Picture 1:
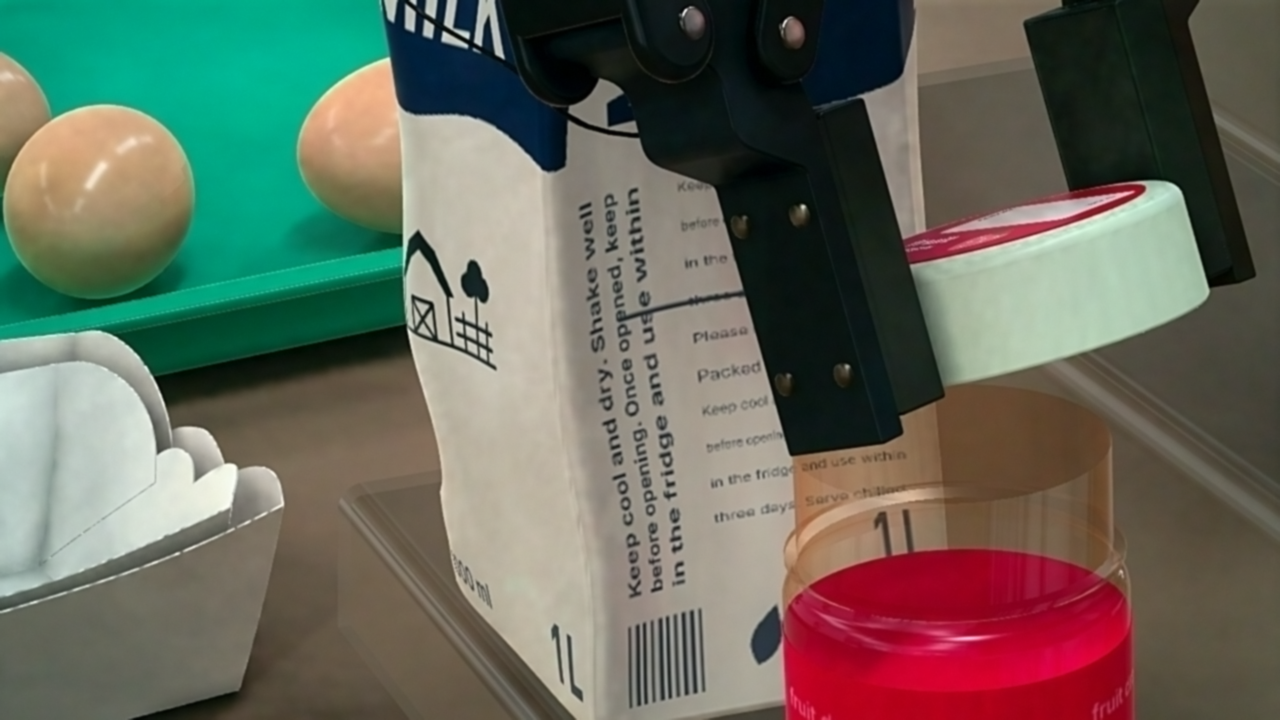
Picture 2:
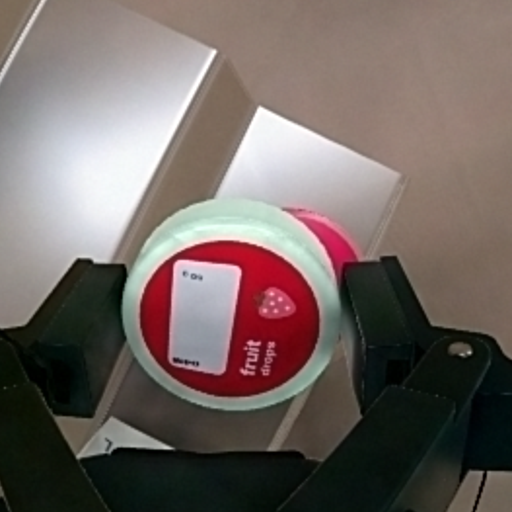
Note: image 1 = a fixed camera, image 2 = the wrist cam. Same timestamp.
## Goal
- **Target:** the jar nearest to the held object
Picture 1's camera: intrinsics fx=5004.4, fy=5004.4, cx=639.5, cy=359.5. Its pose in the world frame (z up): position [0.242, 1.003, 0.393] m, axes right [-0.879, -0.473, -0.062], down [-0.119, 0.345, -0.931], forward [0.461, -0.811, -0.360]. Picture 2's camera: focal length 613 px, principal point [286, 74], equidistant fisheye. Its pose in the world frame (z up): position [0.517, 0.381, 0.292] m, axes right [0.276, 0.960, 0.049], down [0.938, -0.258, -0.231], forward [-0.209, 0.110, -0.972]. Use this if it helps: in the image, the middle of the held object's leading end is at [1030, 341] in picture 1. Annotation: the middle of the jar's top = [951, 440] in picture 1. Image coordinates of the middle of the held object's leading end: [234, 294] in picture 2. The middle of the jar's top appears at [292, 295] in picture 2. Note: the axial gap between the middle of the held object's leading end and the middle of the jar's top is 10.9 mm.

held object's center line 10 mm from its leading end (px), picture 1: [1012, 277]
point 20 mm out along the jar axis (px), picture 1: [945, 314]
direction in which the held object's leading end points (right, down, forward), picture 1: [0.26, 0.96, 0.12]
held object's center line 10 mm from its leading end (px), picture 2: [231, 310]
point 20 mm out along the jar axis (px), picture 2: [297, 305]
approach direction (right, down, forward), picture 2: [-0.05, 0.23, 0.97]
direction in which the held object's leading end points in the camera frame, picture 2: [-0.02, -0.09, 1.00]
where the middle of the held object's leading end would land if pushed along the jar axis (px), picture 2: [235, 289]
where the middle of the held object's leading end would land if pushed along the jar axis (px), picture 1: [1032, 409]
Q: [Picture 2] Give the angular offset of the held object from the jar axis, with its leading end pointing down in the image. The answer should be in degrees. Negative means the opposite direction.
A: -18
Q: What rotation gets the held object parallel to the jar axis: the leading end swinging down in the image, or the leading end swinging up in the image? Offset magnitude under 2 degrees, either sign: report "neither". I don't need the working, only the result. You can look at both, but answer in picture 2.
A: down
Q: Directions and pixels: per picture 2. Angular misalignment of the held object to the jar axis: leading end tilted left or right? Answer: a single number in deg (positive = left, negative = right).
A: -1
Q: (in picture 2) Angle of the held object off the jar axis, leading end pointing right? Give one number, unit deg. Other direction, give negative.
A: 1
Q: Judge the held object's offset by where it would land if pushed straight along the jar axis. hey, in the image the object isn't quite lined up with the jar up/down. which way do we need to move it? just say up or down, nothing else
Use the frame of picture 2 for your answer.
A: down
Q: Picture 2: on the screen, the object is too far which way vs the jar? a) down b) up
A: b
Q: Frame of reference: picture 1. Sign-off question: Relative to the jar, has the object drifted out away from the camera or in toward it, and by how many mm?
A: Out away from the camera, 11.2 mm
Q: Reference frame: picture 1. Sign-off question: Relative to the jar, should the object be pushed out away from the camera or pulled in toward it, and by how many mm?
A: In toward the camera, 11.2 mm
